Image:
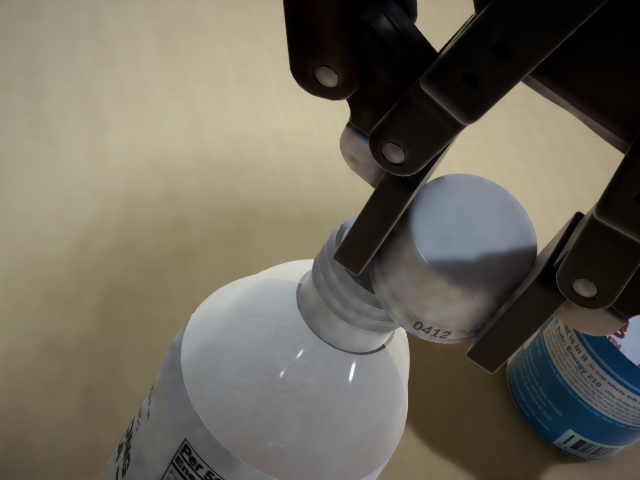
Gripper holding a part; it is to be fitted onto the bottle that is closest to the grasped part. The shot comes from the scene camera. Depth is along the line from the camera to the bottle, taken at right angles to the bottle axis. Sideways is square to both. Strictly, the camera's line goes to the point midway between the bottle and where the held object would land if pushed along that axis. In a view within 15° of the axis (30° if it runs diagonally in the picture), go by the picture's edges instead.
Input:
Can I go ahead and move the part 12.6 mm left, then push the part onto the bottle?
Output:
Not yet. Swing the part's top 16.0 degrees away from the camera, pivoting on its bottom. Then make that move, and guide it straight on.
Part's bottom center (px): (436, 278)
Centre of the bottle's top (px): (384, 257)
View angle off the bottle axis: 48.3 degrees
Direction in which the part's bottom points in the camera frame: [-0.25, 0.46, 0.85]
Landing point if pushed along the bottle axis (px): (426, 290)
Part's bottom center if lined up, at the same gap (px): (393, 244)
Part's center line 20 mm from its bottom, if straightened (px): (480, 224)
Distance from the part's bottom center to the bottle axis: 12.6 mm
